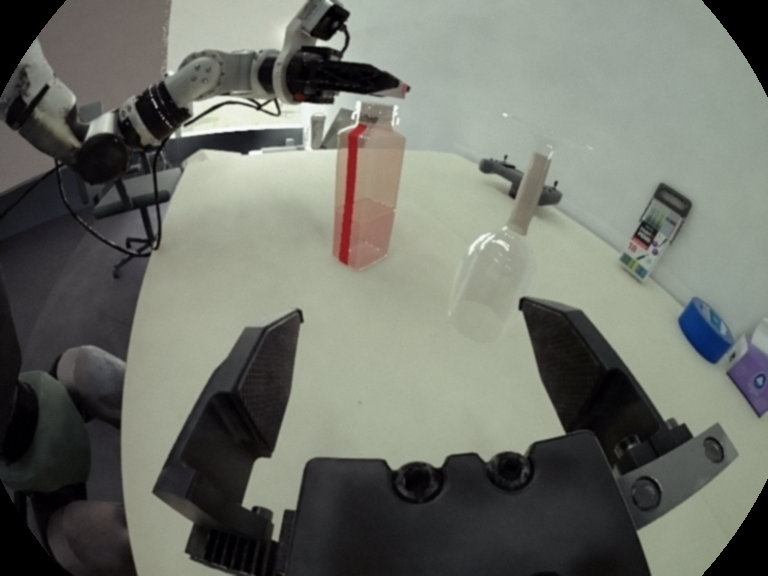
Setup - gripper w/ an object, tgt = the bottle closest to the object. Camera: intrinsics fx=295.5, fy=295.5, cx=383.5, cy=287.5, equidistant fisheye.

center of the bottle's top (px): (377, 103)
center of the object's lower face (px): (383, 95)
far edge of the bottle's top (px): (378, 102)
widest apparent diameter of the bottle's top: 40 px
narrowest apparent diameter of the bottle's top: 2 px
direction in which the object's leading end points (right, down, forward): [-0.16, 0.78, 0.60]
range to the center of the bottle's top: 27.7 cm
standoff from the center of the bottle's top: 7.7 mm
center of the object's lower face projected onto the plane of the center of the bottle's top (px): (381, 103)
